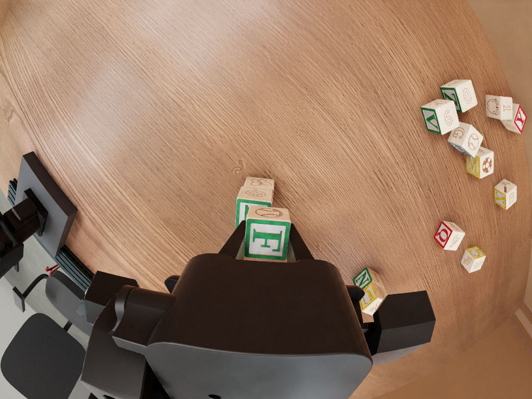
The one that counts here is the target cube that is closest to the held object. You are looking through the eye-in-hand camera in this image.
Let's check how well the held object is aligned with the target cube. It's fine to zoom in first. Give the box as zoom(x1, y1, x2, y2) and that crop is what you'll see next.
zoom(220, 170, 330, 280)
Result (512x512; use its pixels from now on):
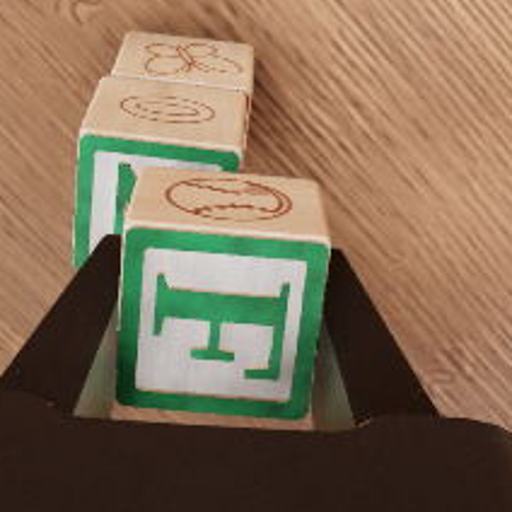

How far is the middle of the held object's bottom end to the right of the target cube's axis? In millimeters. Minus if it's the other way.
13.0

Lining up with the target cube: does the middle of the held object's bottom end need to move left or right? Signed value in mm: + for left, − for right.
13.0
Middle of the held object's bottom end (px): (222, 252)

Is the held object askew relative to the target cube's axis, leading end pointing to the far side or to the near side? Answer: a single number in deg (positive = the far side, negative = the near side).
9.0

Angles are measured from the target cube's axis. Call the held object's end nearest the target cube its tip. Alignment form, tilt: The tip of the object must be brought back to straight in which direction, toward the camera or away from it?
The tip must be brought back 9.0° toward the camera.
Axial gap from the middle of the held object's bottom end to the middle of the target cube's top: 15.1 mm
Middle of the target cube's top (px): (153, 214)
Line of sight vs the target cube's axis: 29.0°

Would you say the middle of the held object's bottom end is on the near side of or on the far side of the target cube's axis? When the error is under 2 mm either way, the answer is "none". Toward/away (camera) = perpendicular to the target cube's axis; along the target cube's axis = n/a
Near side

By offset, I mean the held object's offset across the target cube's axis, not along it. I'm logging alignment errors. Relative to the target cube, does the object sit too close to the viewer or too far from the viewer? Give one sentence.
It sits too close to the viewer.

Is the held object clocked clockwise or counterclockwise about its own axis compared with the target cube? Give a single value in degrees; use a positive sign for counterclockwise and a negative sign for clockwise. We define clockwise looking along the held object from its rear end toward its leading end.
1.5
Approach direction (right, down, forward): [0.05, -0.41, 0.91]
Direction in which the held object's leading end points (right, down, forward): [0.02, -0.27, 0.96]
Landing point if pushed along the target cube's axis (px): (225, 210)
